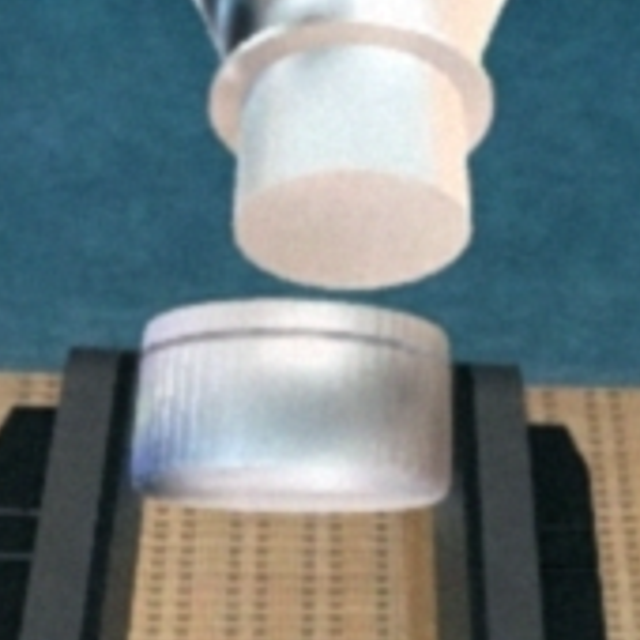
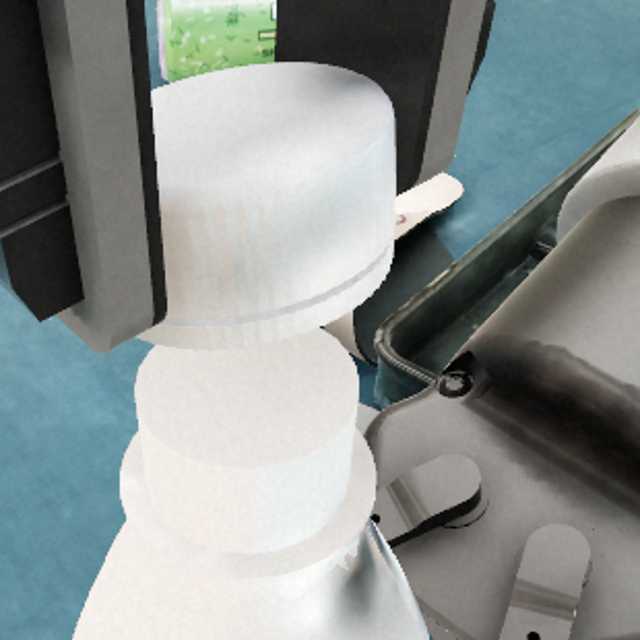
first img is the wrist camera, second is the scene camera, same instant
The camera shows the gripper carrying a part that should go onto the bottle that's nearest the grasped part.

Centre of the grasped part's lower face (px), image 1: (298, 336)
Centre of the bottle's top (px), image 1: (353, 235)
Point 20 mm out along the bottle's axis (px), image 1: (354, 411)
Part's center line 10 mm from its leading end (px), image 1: (294, 430)
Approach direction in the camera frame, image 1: [-0.03, -0.86, 0.51]
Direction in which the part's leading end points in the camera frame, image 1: [0.01, -0.95, 0.32]
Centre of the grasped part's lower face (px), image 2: (243, 271)
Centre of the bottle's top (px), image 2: (245, 382)
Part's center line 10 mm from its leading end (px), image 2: (231, 186)
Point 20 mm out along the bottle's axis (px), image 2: (245, 235)
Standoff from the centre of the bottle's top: 9 mm
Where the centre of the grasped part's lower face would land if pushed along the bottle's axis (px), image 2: (243, 329)
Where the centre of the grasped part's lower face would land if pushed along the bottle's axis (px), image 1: (299, 266)
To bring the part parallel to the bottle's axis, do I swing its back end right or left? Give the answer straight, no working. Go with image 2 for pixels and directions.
Right
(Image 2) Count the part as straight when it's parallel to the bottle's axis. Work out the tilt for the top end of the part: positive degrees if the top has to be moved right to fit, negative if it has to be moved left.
+7°
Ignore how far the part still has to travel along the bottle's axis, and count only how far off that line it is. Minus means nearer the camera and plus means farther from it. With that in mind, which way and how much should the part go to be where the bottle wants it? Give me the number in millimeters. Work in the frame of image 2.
-9 mm
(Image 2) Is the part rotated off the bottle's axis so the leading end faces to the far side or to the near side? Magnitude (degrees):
11° to the near side
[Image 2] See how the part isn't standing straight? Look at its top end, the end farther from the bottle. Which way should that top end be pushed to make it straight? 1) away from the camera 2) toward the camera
2
